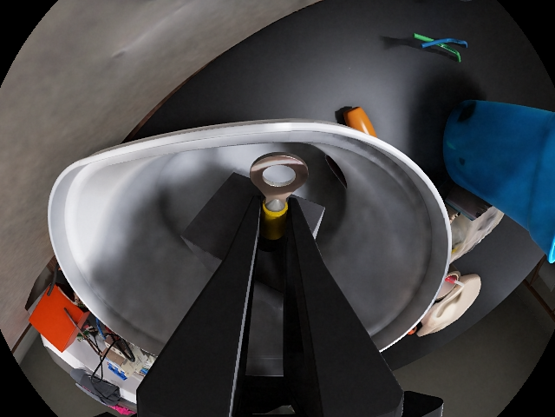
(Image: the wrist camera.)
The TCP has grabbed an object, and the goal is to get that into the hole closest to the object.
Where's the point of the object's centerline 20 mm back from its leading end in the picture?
[275, 203]
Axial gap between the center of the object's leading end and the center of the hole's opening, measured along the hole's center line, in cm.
0.6 cm
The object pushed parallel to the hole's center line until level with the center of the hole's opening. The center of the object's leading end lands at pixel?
[272, 234]
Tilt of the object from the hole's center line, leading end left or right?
left
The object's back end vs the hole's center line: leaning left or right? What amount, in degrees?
4.1° right
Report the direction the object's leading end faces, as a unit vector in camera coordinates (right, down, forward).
[-0.08, 0.50, 0.86]
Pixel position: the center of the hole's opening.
[268, 236]
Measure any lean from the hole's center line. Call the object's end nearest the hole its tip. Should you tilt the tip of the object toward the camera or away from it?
toward
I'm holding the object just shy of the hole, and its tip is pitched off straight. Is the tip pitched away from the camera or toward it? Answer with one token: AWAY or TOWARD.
AWAY
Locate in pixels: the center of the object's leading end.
[272, 227]
